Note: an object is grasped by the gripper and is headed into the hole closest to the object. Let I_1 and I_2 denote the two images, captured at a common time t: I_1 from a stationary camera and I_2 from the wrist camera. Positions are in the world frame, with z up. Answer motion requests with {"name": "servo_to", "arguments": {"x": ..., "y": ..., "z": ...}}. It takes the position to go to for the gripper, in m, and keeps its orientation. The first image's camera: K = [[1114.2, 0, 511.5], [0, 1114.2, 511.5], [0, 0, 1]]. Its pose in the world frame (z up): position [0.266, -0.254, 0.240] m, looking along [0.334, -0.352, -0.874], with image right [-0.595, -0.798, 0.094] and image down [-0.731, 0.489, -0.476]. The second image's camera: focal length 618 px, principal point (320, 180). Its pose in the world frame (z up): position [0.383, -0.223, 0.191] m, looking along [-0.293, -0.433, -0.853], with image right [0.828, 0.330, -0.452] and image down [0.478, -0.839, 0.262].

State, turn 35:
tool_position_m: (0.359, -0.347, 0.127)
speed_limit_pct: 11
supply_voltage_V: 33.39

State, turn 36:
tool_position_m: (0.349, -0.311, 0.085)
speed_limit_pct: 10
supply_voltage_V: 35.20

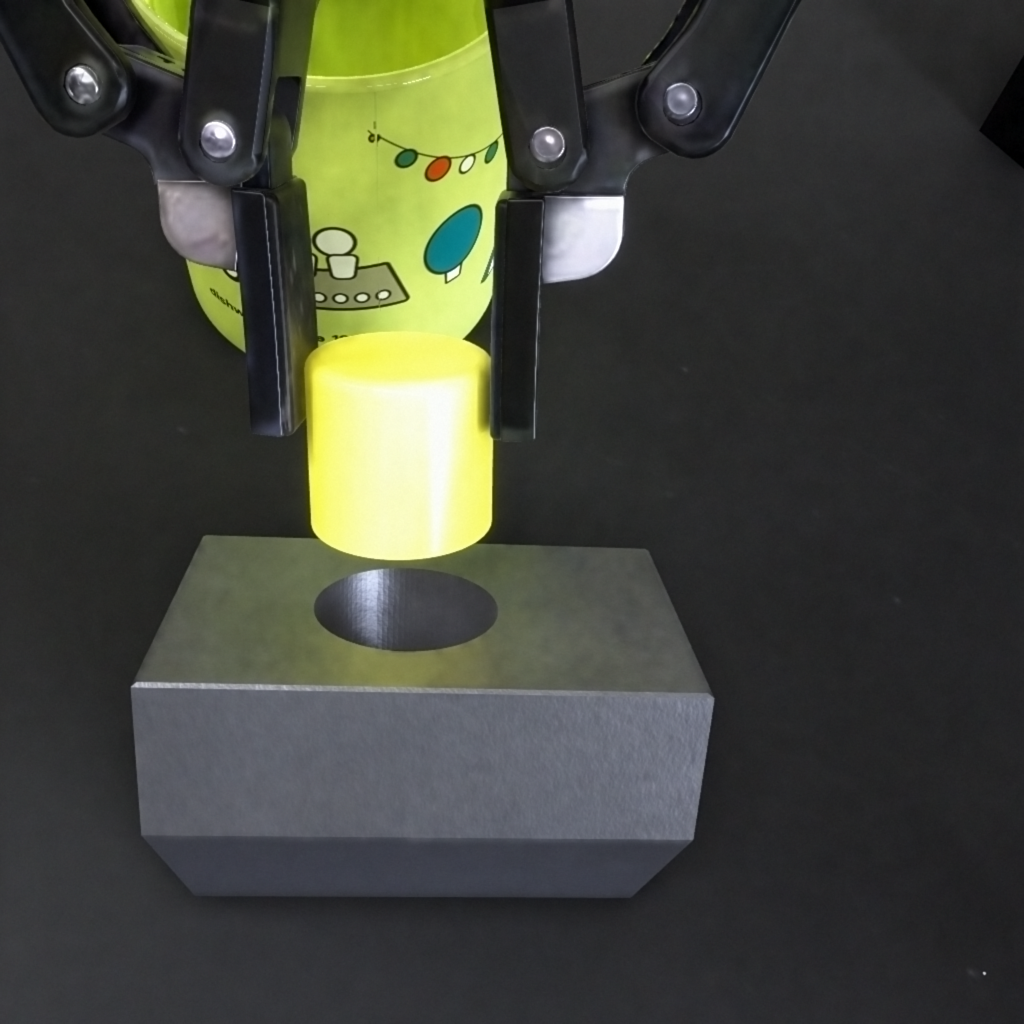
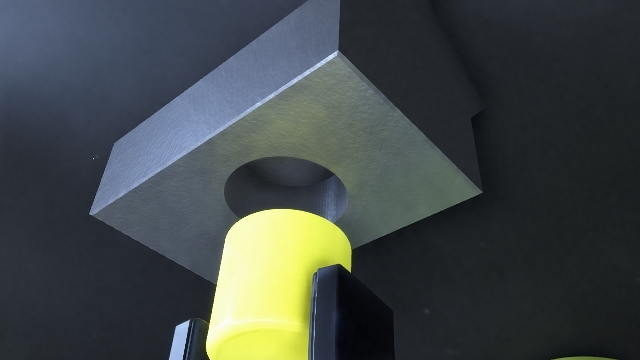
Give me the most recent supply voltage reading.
35.20 V
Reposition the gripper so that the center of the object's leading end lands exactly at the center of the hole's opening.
{"name": "servo_to", "arguments": {"x": 0.339, "y": -0.305, "z": 0.073}}
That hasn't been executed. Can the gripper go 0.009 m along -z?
{"name": "servo_to", "arguments": {"x": 0.349, "y": -0.311, "z": 0.076}}
